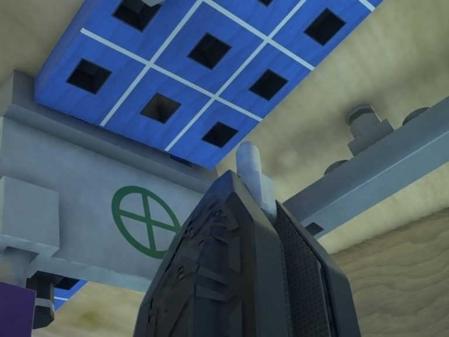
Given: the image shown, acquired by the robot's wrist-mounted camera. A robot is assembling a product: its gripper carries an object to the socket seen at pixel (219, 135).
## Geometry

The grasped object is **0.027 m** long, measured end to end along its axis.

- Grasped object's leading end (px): (246, 146)
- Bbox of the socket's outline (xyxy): [201, 122, 237, 147]
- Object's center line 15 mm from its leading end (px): (250, 185)
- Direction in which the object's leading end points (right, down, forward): [-0.03, -0.68, 0.73]
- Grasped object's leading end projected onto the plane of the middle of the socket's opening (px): (234, 110)
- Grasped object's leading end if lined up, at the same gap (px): (230, 170)
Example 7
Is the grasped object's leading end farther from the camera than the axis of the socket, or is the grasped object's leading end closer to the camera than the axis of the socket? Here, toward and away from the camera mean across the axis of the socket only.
Closer
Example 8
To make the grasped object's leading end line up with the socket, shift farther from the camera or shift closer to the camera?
Farther
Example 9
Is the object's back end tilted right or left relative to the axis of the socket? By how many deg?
Left, 10°
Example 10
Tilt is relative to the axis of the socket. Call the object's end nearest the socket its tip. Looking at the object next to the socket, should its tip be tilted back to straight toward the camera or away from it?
Its tip should be tilted back toward the camera.
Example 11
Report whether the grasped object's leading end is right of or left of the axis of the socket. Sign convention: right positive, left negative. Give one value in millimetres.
6.3
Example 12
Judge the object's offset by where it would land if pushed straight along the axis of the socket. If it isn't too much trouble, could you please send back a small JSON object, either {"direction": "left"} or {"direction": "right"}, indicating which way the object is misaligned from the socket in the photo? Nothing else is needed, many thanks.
{"direction": "right"}
